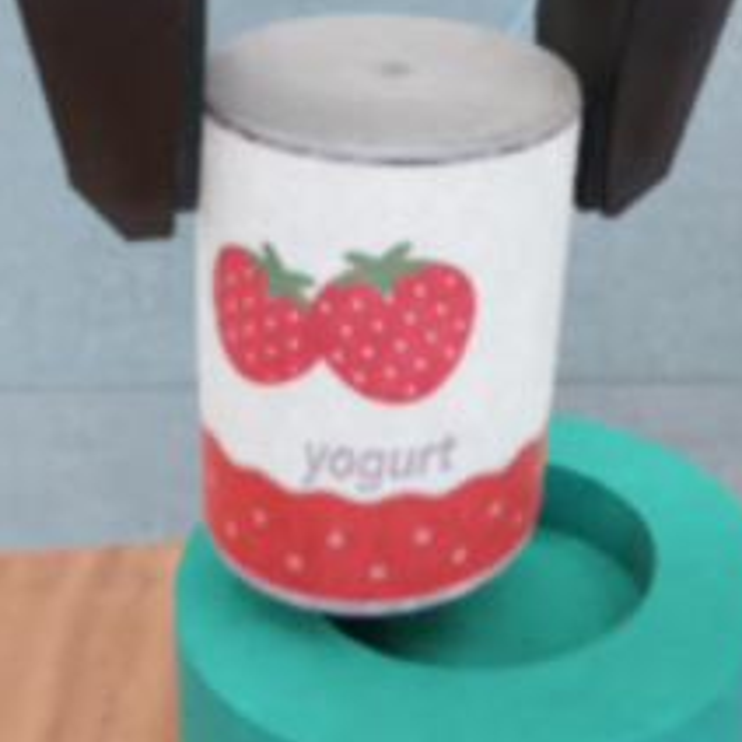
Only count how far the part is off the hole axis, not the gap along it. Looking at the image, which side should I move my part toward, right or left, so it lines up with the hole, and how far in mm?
Right, 14.0 mm

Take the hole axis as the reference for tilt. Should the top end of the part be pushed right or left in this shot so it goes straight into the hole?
Left.

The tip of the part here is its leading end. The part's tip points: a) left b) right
a

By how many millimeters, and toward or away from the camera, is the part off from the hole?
3.8 mm away from the camera.

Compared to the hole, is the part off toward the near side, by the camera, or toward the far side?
Toward the far side, 3.8 mm.

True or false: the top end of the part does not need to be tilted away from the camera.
False

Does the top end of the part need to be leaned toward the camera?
No
